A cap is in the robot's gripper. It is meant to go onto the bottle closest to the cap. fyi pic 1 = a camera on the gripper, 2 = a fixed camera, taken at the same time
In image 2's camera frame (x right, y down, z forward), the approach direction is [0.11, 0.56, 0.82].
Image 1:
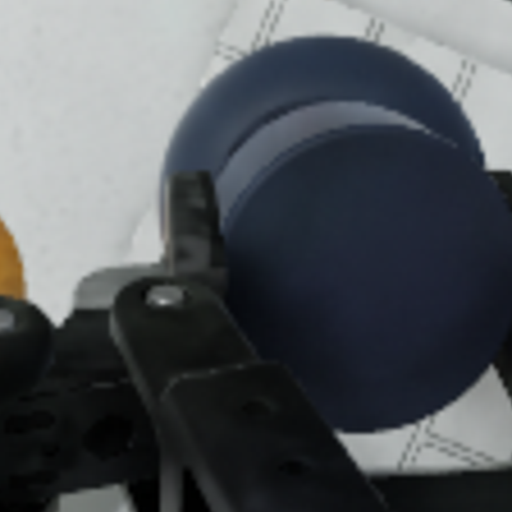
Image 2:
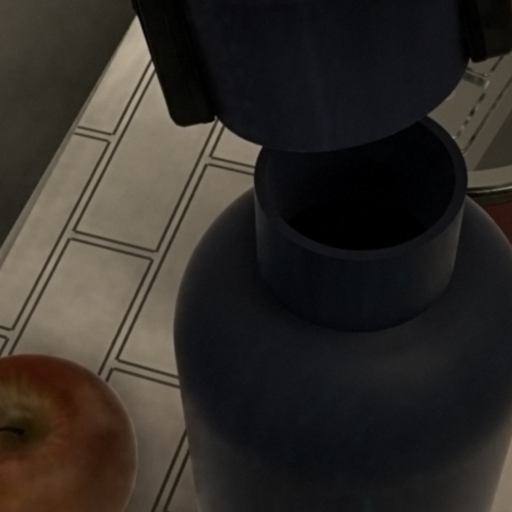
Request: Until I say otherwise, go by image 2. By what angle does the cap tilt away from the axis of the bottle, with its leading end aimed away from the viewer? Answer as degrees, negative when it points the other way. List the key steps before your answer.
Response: If it were straight, the cap would be seen about 45° from end-on
It's seen about 55° from end-on
Its rear end leans 55 - 45 = 10° away from the viewer, so its leading end points toward the viewer
Answer: -10
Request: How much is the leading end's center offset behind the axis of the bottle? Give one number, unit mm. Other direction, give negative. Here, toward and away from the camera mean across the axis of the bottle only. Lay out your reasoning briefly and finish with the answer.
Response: Leading end at (336,69), bottle at (359,175)
Gap along the axis ≈ 21.2 mm
Pushed straight on, it lands at (333,155)
Its miss has a component of 19.1 px away from the viewer
Scale that way ≈ 4.4 px/mm
Offset = 19.1 / 4.4 = 4.3 mm
Answer: +4.3
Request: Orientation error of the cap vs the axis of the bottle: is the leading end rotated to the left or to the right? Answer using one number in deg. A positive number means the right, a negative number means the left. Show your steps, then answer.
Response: Leading end at (336,69)
10 mm back along its center line: (326,17)
If it were straight, that would be at (338,23)
The difference has a component of 12.2 px to the left
At about 6.49 px/mm, that's 12.2 / 6.49 = 1.9 mm
Its rear end leans asin(1.9 / 10) = 11° that way, so its leading end points to the right
Answer: +11
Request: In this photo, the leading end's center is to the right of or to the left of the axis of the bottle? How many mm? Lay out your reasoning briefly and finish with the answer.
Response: Leading end at (336,69), bottle at (359,175)
Gap along the axis ≈ 21.2 mm
Pushed straight on, it lands at (333,155)
Its miss has a component of 26.8 px to the left
Scale that way ≈ 5.83 px/mm
Offset = 26.8 / 5.83 = 4.6 mm
Answer: 4.6 mm left
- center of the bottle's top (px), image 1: (317,204)
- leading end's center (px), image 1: (339,238)
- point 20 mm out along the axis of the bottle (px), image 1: (314,205)
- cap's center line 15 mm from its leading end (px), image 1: (355,262)
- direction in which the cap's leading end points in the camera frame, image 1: [-0.01, -0.05, 1.00]
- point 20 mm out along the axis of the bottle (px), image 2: (364,94)
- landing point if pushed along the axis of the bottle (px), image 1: (339,233)
